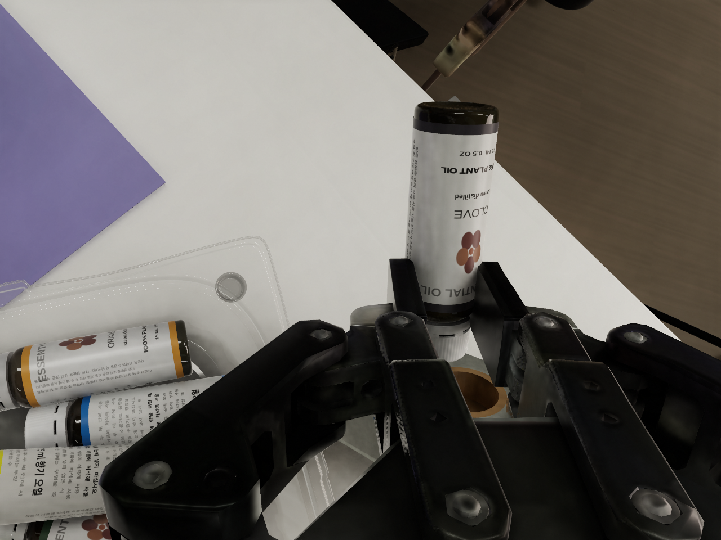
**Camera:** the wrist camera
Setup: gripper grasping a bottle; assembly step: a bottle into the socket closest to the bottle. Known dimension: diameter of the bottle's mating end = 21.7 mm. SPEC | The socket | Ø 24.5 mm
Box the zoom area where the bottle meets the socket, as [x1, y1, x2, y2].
[210, 80, 580, 450]
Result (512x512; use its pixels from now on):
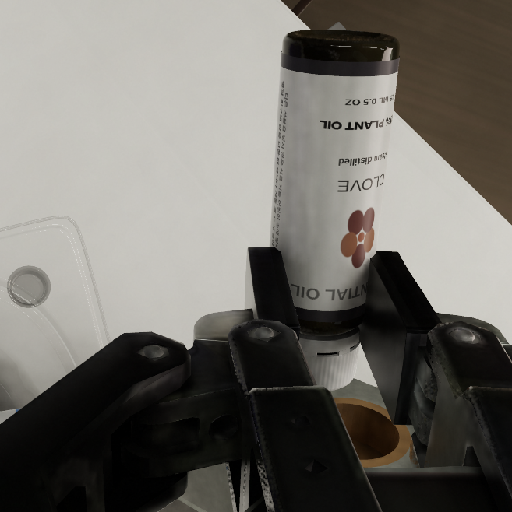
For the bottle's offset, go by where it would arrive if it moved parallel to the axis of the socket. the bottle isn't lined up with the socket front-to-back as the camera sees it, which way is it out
forward, toward the camera
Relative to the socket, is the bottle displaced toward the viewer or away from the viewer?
Toward the viewer
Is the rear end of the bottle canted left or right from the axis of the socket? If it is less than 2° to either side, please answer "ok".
ok
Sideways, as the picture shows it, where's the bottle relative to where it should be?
Too far left
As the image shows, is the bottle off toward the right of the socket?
No
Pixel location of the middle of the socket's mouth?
(352, 429)
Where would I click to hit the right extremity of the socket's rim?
(399, 437)
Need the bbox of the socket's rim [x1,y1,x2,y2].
[305, 403, 399, 459]
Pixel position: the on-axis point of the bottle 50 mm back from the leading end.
(328, 170)
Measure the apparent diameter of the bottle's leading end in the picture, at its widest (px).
89 px
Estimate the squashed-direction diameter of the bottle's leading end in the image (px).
45 px
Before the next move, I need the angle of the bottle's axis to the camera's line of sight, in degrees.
59°
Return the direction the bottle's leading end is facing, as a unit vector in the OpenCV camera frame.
[-0.02, 0.92, 0.39]
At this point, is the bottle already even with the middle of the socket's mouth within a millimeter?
no
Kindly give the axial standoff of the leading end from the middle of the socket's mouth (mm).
22 mm
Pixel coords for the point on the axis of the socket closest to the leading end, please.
(362, 356)
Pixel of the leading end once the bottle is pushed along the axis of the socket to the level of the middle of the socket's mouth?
(302, 444)
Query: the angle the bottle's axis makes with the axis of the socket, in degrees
1°
